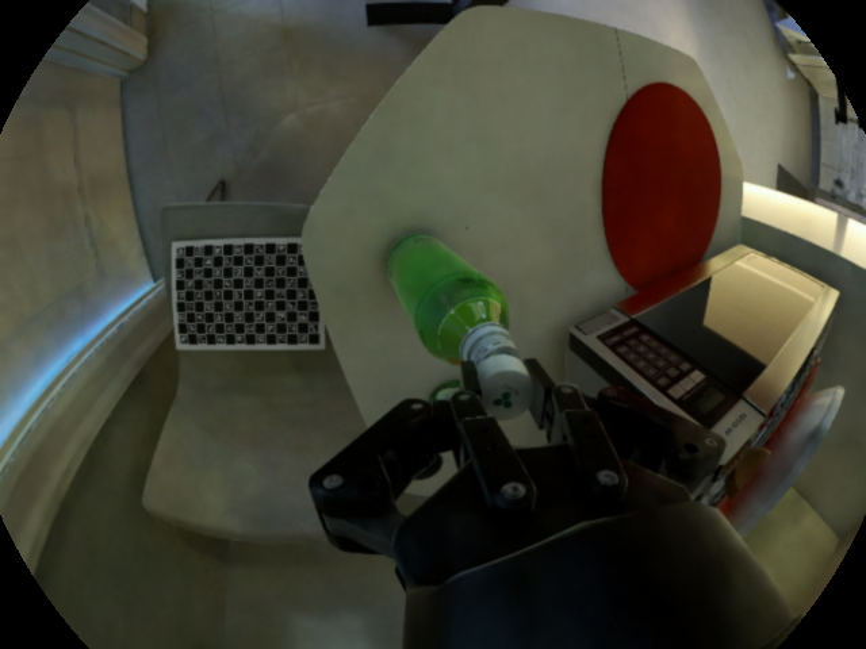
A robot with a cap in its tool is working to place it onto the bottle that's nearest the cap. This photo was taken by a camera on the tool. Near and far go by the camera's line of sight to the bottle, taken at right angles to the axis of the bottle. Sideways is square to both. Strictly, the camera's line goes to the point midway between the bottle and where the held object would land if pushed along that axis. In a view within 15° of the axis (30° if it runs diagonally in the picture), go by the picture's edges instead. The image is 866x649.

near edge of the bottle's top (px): (490, 351)
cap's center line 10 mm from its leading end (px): (502, 389)
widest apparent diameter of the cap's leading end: 57 px
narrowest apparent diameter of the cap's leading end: 49 px
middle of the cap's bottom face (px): (499, 379)
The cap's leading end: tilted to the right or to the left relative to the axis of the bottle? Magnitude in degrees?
right, 9 degrees
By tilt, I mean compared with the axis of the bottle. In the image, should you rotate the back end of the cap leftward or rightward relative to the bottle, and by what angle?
Rightward, 9°
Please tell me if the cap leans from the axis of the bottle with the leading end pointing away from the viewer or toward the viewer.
away
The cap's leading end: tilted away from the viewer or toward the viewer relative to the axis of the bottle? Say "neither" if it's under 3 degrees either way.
away
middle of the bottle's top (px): (500, 365)
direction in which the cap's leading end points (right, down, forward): [0.02, -0.34, 0.94]
